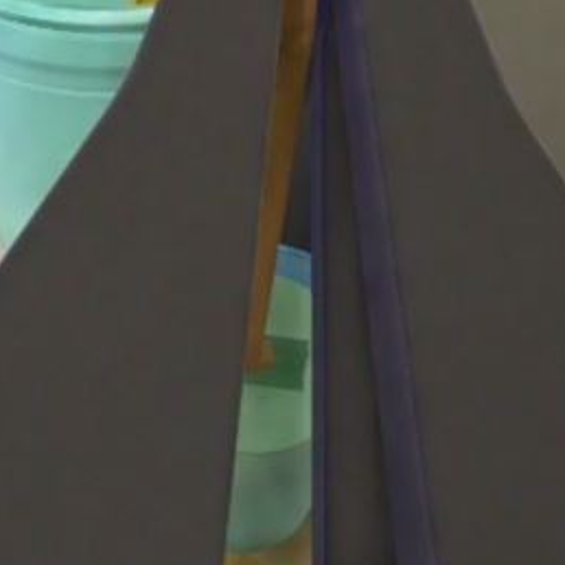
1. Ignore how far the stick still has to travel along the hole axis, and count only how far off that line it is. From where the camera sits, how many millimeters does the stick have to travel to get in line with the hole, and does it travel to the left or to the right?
2.8 mm, to the right

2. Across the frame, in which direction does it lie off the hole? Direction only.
left

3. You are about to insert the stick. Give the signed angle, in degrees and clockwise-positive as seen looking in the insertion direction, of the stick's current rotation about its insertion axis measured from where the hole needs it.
-15°

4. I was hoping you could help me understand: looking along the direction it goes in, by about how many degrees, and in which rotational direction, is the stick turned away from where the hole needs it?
15° counterclockwise

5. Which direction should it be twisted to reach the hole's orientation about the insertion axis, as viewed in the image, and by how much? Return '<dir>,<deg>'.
clockwise,15

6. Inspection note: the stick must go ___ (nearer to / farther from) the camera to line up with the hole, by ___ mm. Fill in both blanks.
Farther from, 5.3 mm
